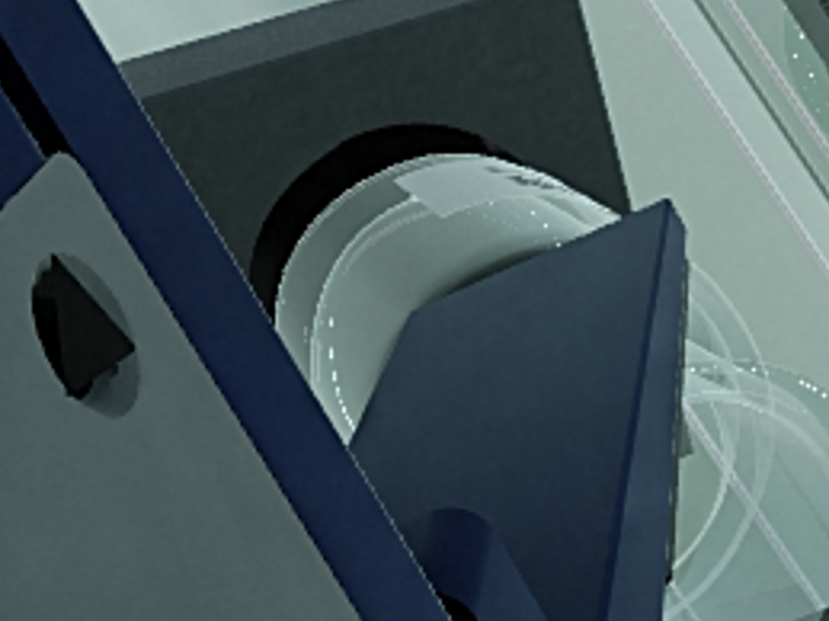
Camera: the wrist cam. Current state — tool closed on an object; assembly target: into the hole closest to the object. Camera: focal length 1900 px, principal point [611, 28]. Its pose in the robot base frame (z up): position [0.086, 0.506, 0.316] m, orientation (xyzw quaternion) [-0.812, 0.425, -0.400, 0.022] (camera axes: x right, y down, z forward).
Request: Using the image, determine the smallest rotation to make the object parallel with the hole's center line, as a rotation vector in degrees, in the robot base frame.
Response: [0, 0, 0]
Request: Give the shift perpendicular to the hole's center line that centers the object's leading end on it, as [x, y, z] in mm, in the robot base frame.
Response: [-0.3, -5.1, -0.2]
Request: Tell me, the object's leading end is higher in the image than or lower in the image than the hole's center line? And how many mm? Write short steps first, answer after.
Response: Leading end at [444, 320], hole at [412, 286]
Gap along the axis ≈ 34.2 mm
Pushed straight in, it lands at [388, 263]
Its miss has a component of 25.2 px toward the top of the picture
Scale that way ≈ 6.84 px/mm
Offset = 25.2 / 6.84 = 3.7 mm
Answer: higher, 3.7 mm
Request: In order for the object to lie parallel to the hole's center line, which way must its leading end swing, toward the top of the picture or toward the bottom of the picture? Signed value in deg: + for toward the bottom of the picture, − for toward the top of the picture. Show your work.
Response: Leading end at [444, 320]
50 mm back along its center line: [562, 437]
If it were straight, that would be at [562, 438]
The difference has a component of 0.8 px toward the top of the picture
At about 9.6 px/mm, that's 0.8 / 9.6 = 0.1 mm
Its rear end leans asin(0.1 / 50) = 0° that way
Answer: 0
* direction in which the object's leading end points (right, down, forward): [-0.32, -0.09, 0.94]
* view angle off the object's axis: 20 degrees
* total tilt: 0 degrees
